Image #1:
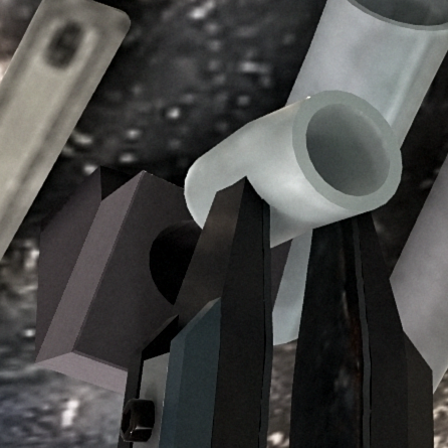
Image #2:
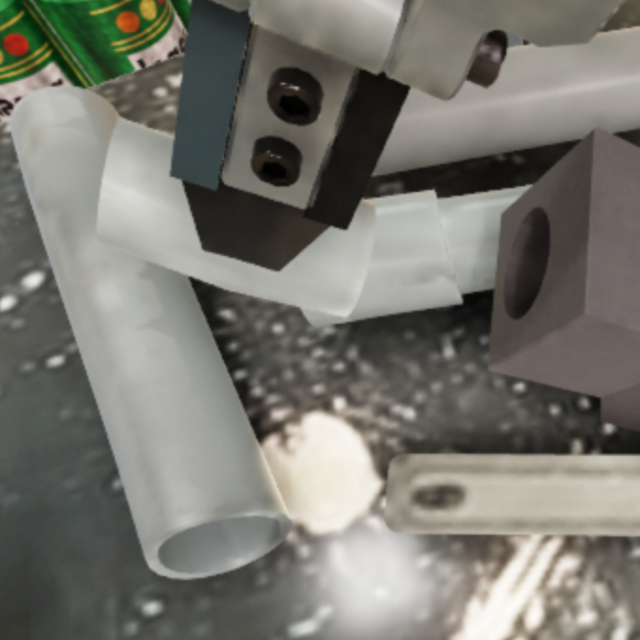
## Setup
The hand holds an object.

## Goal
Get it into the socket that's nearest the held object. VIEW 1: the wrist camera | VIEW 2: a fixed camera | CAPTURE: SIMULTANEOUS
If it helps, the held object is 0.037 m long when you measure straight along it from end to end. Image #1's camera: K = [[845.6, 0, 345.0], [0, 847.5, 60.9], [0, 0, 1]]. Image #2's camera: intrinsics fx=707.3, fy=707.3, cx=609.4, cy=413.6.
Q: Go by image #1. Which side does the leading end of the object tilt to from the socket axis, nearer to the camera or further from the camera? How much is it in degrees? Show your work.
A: Leading end at [240, 199]
30 mm back along its center line: [326, 159]
If it were straight, that would be at [326, 154]
The difference has a component of 2.1 px nearer to the camera
At about 5.52 px/mm, that's 2.1 / 5.52 = 0.4 mm
Its rear end leans asin(0.4 / 30) = 1° that way, so its leading end points further from the camera
Answer: 1° further
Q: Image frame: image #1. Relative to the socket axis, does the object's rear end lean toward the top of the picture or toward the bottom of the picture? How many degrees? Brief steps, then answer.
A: Leading end at [240, 199]
30 mm back along its center line: [326, 159]
If it were straight, that would be at [326, 154]
The difference has a component of 4.8 px toward the bottom of the picture
At about 6.73 px/mm, that's 4.8 / 6.73 = 0.7 mm
Its rear end leans asin(0.7 / 30) = 1° that way, so its leading end points toward the top of the picture
Answer: 1° down
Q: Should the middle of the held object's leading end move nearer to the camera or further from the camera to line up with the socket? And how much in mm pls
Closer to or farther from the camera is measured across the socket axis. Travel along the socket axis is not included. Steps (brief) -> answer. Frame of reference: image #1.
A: Image #1: leading end at [240, 199], socket at [202, 268]
Image #2: leading end at [357, 259], socket at [526, 263]
Let g be the gap along the axis, d the offset away from image #1's camera, and s the offset downward in image #1
s ≈ -8.8 mm
In image #1 it looks 10.2 mm out along the axis: 0.41 g + 0.91 d + 0.05 s = 10.2
In image #2 it looks 28.4 mm out along the axis: 0.92 g + 0.39 d - 0.11 s = 28.4
Solving: g = 30.7 mm, d = -2.2 mm
Answer: 2.2 mm further
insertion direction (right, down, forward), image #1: [-0.52, 0.35, 0.78]
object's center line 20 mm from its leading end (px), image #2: [234, 220]
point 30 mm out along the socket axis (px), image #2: [377, 211]
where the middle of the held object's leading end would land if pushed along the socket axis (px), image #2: [512, 306]
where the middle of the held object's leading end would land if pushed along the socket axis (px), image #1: [175, 233]
